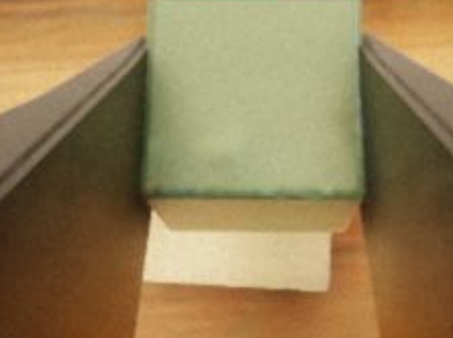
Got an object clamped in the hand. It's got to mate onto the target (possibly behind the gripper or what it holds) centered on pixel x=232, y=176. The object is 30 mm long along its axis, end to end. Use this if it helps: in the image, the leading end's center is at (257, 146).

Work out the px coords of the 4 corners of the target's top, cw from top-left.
(137, 68), (338, 77), (332, 291), (122, 280)

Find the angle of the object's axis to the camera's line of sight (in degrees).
14°

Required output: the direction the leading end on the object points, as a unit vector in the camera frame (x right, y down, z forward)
[0.03, 0.29, 0.96]

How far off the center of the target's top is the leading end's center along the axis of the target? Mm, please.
Hard to tell when looking along the axis: about 19 to 37 mm. A side view would help.

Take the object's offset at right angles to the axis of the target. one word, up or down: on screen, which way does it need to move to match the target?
down

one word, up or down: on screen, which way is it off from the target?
up

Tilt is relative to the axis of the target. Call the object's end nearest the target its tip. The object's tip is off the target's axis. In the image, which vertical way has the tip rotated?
Down

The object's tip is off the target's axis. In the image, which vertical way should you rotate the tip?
Up

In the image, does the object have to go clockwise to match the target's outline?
Yes.

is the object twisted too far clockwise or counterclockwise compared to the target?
counterclockwise

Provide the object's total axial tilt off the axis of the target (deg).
7°
